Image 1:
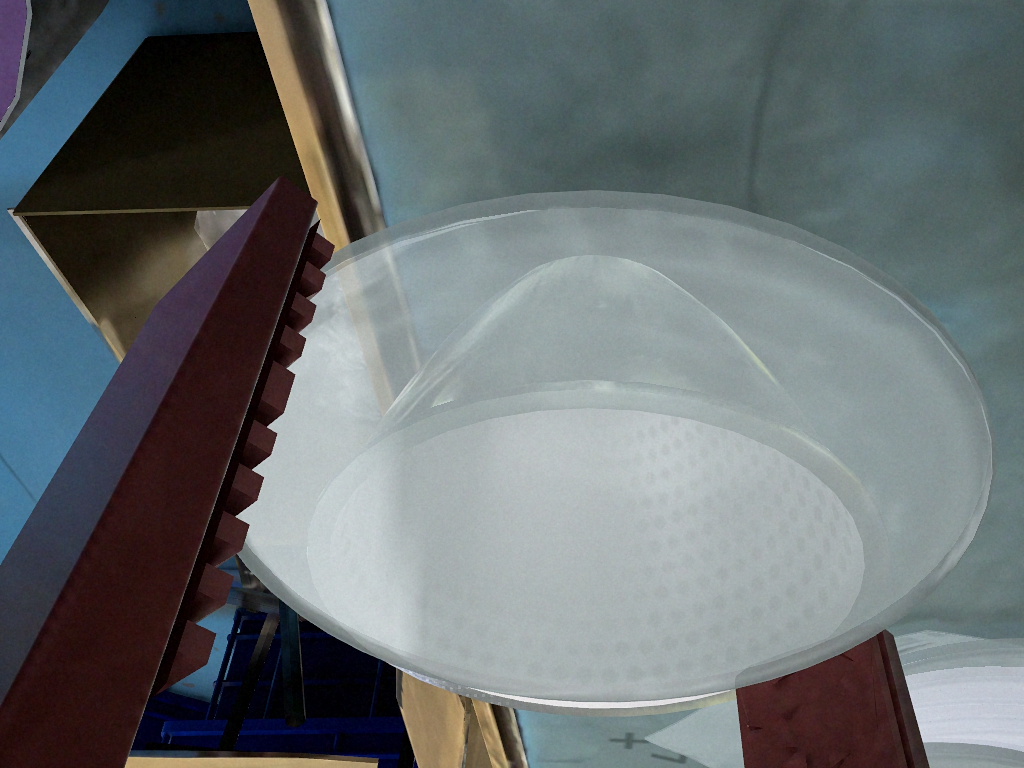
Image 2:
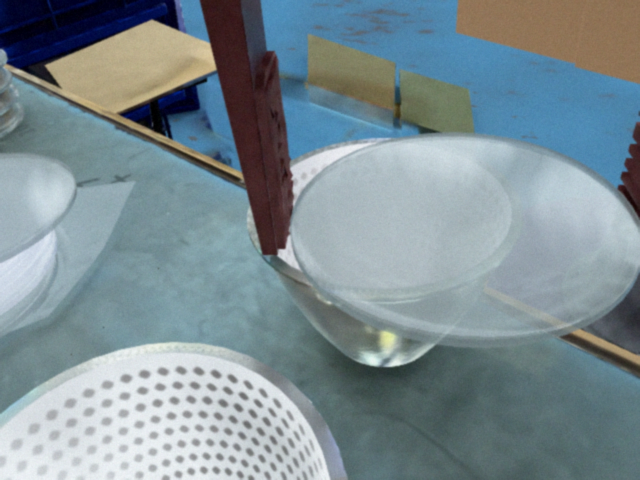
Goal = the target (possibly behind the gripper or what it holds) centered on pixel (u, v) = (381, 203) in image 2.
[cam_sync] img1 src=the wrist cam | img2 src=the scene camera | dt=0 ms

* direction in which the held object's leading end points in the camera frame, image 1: [0.06, -0.71, 0.70]
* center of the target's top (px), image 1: [590, 587]
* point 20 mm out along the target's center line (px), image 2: [381, 140]
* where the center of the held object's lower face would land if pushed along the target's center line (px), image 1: [585, 470]
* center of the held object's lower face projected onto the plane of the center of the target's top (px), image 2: [455, 237]
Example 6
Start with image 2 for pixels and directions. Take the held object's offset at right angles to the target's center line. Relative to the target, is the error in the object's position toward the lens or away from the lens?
Toward the lens
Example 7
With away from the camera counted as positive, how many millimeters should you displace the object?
15 mm
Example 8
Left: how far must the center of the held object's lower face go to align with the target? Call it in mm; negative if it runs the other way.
20
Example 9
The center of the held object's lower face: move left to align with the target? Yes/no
yes
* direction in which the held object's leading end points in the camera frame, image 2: [0.07, 0.79, 0.61]
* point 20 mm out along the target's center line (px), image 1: [590, 729]
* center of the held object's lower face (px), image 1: [585, 506]
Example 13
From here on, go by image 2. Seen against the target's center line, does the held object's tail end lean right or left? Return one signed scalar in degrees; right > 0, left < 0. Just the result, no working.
0
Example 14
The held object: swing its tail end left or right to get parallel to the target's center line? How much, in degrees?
0 degrees
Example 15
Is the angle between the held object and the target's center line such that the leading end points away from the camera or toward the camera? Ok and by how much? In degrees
0 degrees
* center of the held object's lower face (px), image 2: [457, 221]
